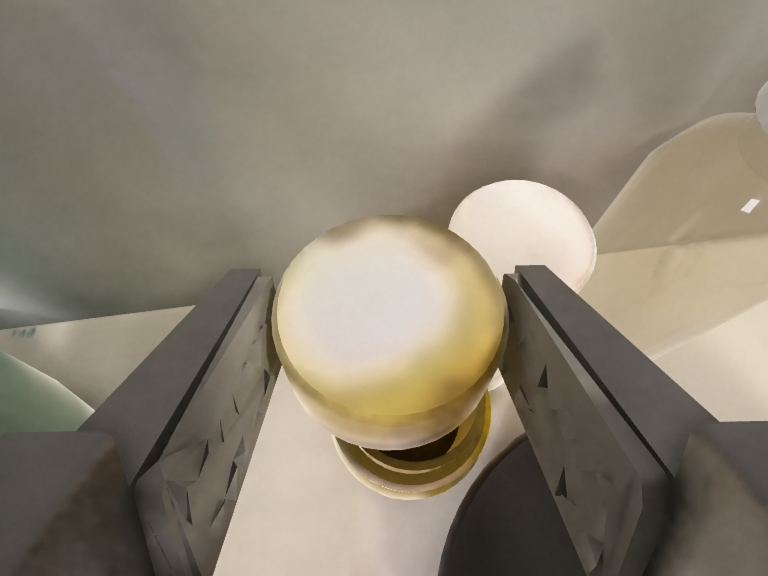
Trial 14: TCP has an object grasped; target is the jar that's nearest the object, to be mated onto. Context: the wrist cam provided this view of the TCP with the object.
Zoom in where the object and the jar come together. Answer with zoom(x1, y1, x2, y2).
zoom(200, 180, 540, 520)
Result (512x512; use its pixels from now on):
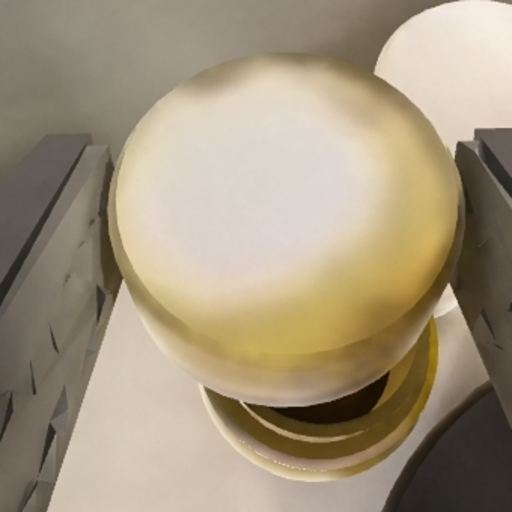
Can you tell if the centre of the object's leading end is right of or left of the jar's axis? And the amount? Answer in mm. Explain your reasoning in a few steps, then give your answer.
Lower end at (284, 250), jar at (320, 320)
Gap along the axis ≈ 14.5 mm
Pushed straight on, it lands at (284, 286)
Its miss has a component of 36.0 px left
Scale that way ≈ 8.22 px/mm
Offset = 36.0 / 8.22 = 4.4 mm
Answer: left, 4.4 mm
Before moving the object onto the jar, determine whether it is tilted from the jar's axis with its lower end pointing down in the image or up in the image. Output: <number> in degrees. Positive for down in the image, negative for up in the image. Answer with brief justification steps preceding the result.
Lower end at (284, 250)
10 mm back along its center line: (286, 207)
If it were straight, that would be at (284, 217)
The difference has a component of 10.7 px up in the image
At about 10.3 px/mm, that's 10.7 / 10.3 = 1.0 mm
Its back end leans asin(1.0 / 10) = 6° that way, so its lower end points down in the image
Answer: 6
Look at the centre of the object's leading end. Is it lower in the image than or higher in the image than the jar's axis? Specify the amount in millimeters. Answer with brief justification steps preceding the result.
Lower end at (284, 250), jar at (320, 320)
Gap along the axis ≈ 14.5 mm
Pushed straight on, it lands at (284, 286)
Its miss has a component of 34.7 px up in the image
Scale that way ≈ 8.17 px/mm
Offset = 34.7 / 8.17 = 4.2 mm
Answer: higher, 4.2 mm
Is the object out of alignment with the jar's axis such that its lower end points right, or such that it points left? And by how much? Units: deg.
left, 1°
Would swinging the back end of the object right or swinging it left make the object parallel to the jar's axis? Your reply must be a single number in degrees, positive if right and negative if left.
-1
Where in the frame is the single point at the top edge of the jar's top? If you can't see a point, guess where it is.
(318, 217)
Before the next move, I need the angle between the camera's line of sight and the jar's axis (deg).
12°
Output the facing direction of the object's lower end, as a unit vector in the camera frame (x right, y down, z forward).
[-0.01, 0.51, 0.86]
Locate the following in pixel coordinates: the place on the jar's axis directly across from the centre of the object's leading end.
(327, 291)
